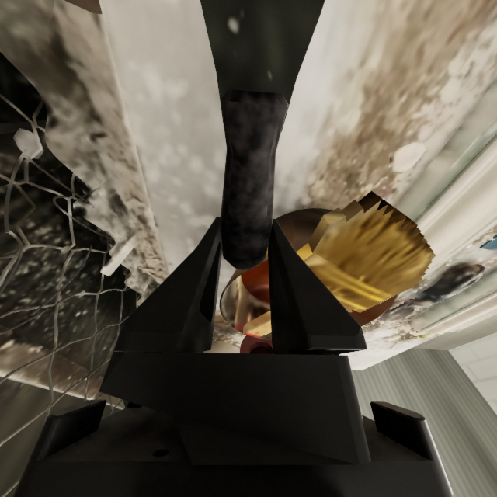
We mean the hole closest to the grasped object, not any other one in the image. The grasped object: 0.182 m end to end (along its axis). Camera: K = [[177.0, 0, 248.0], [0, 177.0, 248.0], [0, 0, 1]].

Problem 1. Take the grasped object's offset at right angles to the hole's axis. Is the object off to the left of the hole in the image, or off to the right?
It's off to the left.
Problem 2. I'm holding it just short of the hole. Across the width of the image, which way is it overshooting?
To the left.
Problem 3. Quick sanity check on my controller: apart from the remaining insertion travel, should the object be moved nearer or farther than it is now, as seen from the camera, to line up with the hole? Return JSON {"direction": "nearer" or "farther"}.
{"direction": "nearer"}
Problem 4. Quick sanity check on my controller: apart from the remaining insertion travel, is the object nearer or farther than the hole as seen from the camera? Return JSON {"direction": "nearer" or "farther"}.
{"direction": "farther"}
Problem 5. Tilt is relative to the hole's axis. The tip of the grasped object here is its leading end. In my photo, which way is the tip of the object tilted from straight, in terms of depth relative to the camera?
Away from the camera
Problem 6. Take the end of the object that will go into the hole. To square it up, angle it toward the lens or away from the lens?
Toward the lens
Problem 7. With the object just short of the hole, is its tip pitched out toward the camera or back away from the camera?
Back away from the camera
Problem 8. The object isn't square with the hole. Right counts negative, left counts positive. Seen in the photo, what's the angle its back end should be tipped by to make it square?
7°
